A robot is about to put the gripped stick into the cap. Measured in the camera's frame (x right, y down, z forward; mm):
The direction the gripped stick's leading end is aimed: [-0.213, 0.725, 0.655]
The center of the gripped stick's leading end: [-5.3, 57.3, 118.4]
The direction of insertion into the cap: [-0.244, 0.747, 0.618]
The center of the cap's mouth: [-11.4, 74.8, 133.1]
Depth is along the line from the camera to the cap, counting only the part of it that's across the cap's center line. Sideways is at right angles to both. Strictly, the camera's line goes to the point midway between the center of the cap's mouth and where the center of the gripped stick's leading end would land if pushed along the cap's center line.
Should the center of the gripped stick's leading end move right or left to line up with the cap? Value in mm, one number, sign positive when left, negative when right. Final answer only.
0.4
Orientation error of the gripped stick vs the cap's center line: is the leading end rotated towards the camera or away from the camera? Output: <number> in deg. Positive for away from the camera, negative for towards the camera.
3
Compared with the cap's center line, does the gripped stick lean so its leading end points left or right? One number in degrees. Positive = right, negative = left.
1
